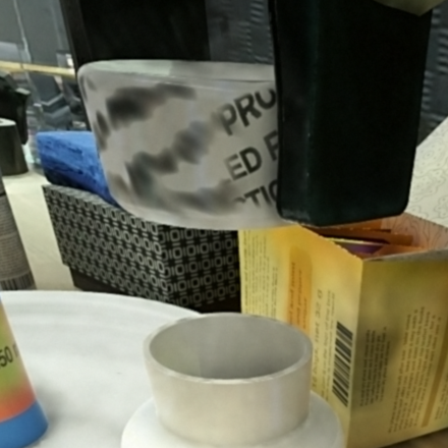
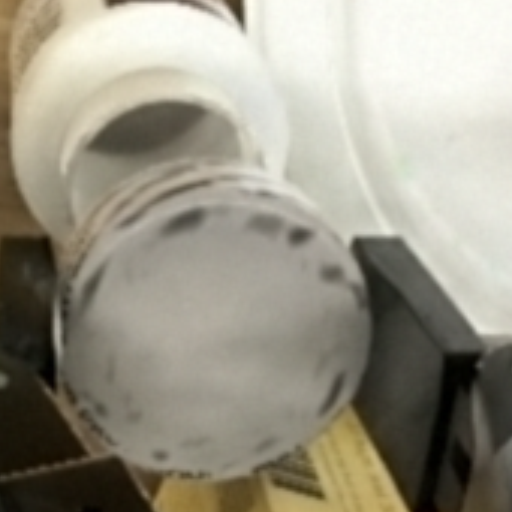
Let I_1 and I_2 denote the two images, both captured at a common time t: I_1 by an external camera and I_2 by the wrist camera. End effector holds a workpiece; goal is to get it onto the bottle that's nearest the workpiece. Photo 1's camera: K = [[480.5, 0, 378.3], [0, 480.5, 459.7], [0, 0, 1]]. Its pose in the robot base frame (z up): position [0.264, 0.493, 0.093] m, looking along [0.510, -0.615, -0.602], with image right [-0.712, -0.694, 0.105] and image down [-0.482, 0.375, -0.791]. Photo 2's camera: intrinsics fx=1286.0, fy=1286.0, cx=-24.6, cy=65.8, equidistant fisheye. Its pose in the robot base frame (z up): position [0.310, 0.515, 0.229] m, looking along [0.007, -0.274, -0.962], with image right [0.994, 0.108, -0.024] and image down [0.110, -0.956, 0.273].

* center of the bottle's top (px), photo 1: [230, 343]
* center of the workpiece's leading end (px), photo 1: [237, 197]
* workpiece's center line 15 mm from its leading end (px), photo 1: [223, 85]
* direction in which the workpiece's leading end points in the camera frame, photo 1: [-0.05, 0.75, 0.66]
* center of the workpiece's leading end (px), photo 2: [198, 294]
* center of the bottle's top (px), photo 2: [166, 191]
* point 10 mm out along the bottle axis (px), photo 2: [174, 217]
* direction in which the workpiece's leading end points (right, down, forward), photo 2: [0.02, -0.19, 0.98]
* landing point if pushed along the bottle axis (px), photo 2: [176, 223]
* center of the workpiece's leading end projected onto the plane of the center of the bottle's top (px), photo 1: [246, 333]

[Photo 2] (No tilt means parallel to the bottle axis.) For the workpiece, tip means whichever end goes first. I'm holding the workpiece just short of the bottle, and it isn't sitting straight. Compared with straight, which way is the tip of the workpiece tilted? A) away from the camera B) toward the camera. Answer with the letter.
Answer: A

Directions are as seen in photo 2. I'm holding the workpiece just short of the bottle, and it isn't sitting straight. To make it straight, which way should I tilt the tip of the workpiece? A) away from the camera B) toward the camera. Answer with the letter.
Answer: B

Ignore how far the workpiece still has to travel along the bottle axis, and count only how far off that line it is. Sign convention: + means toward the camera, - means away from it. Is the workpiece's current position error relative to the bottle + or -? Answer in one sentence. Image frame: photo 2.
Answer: The error is -.

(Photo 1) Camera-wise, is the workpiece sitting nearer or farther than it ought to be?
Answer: farther

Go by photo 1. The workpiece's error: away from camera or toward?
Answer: Away from the camera.
